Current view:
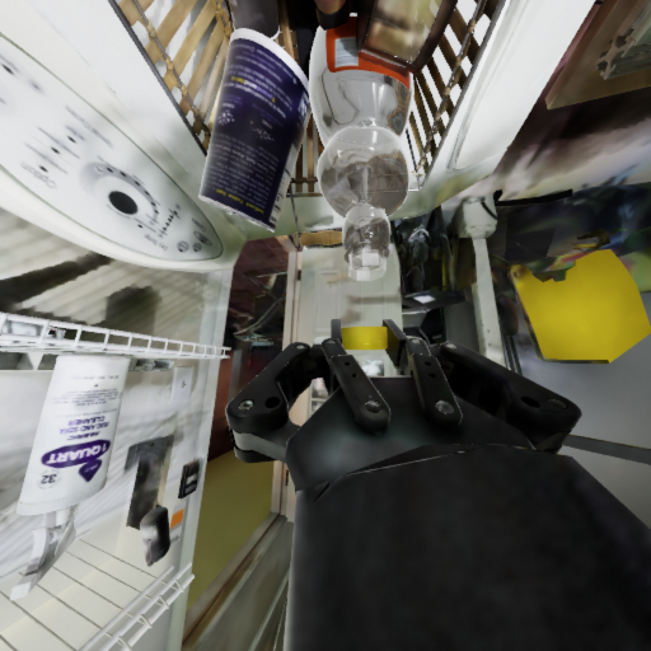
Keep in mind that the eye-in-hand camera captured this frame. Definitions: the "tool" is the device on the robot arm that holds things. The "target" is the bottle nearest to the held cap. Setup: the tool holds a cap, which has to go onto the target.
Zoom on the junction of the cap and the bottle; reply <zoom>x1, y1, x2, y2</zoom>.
<zoom>270, 220, 430, 380</zoom>
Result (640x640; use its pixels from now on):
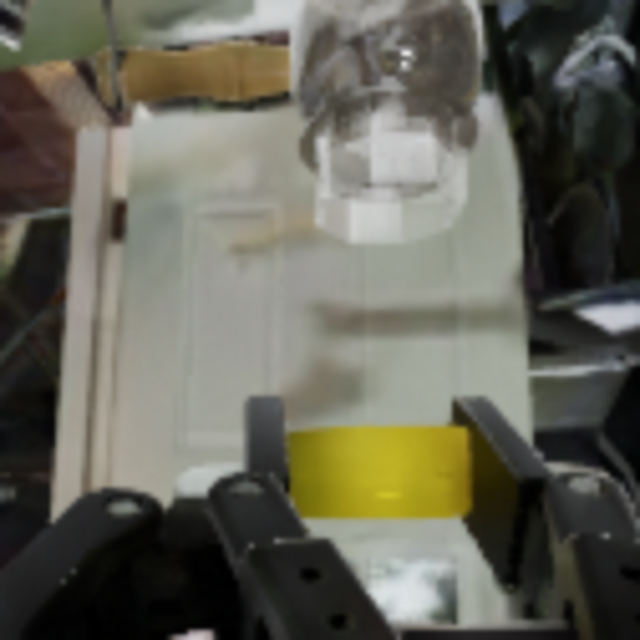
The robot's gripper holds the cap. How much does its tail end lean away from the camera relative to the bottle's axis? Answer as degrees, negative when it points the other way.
9
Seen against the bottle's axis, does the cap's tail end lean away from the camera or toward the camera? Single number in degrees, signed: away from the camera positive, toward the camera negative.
9
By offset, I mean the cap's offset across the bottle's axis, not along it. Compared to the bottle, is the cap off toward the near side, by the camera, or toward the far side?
Toward the far side, 7.8 mm.
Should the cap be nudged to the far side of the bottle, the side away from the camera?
No
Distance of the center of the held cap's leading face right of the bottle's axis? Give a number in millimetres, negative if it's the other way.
-3.2
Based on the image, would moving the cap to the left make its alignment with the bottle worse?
Yes
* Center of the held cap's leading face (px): (375, 430)
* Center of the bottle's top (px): (388, 213)
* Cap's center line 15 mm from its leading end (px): (377, 509)
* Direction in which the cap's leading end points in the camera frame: [-0.02, -1.00, 0.07]
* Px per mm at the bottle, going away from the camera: 2.4
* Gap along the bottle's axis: 41.2 mm
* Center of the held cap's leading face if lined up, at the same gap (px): (393, 421)
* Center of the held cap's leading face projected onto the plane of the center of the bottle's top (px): (372, 232)
